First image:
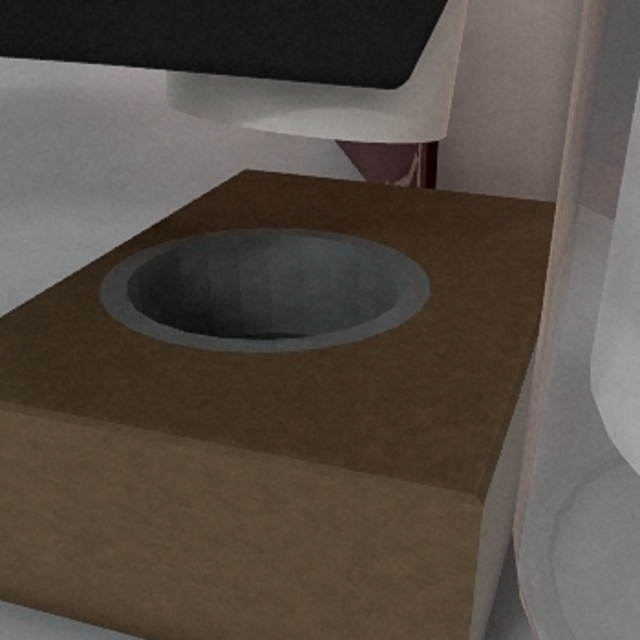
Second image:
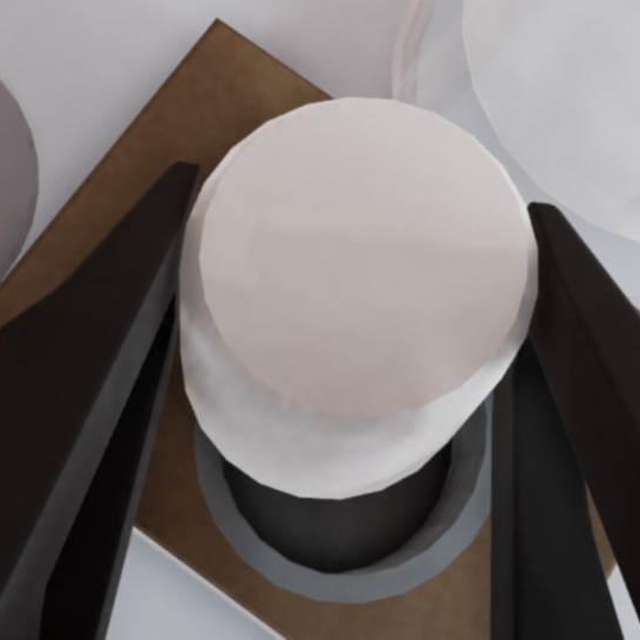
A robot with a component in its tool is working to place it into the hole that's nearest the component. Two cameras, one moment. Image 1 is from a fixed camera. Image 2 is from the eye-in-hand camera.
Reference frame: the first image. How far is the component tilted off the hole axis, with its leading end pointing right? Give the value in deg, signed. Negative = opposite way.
-6.4

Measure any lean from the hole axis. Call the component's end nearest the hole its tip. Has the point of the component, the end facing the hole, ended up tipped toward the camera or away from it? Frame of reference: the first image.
Toward the camera

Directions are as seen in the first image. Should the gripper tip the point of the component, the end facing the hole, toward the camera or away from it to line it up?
Away from it

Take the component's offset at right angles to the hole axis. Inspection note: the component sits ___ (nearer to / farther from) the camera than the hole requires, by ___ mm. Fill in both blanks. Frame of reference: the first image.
Farther from, 8 mm

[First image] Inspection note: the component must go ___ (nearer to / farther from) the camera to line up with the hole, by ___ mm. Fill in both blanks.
Nearer to, 8 mm
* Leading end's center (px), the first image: (307, 116)
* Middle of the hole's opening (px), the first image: (267, 280)
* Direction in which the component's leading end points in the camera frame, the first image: [-0.12, 0.89, 0.43]
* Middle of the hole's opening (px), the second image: (354, 426)
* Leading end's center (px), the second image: (332, 340)
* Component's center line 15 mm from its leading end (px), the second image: (346, 299)
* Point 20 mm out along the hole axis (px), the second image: (386, 408)
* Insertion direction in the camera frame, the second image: [-0.12, 0.32, 0.94]
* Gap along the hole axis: 20 mm
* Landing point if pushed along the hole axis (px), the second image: (306, 366)
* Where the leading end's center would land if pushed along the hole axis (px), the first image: (312, 257)
